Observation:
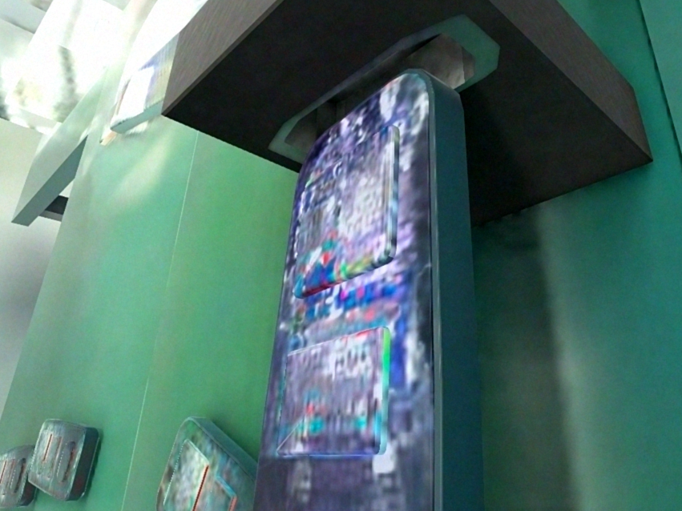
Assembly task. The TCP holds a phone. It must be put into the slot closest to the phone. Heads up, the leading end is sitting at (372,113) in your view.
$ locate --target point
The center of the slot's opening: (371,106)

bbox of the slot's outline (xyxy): [284, 36, 474, 157]
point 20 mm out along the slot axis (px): (370,187)
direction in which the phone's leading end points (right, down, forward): [0.02, -0.89, 0.46]
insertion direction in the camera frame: [-0.02, -0.89, 0.45]
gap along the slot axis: 2.5 mm
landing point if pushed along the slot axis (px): (372,103)
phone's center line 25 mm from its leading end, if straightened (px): (371,219)
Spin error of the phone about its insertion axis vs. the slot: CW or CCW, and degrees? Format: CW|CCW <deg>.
CCW 6
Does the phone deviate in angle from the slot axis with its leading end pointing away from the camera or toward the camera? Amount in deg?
0°
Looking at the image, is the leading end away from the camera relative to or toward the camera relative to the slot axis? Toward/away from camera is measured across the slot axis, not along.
toward
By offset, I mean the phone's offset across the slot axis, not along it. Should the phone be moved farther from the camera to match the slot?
Yes
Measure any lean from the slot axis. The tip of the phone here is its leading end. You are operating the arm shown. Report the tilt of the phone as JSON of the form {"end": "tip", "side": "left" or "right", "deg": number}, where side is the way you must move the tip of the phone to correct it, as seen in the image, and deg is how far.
{"end": "tip", "side": "left", "deg": 2}
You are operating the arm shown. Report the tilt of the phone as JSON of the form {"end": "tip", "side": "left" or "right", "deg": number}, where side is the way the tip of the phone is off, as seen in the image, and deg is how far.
{"end": "tip", "side": "right", "deg": 2}
